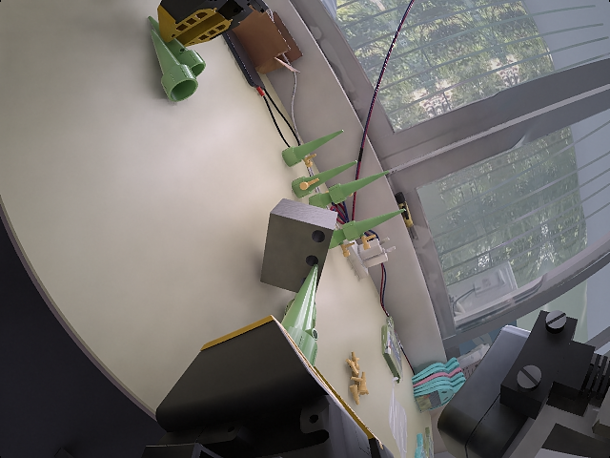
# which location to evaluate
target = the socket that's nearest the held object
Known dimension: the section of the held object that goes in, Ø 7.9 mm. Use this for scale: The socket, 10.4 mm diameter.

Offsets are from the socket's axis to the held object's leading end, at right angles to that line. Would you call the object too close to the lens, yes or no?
No
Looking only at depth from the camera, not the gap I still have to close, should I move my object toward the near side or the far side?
Toward the near side.
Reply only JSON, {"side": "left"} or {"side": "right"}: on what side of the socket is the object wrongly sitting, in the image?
{"side": "right"}
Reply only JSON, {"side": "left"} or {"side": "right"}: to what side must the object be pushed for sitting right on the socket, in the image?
{"side": "left"}
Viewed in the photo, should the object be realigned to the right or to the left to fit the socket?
Left
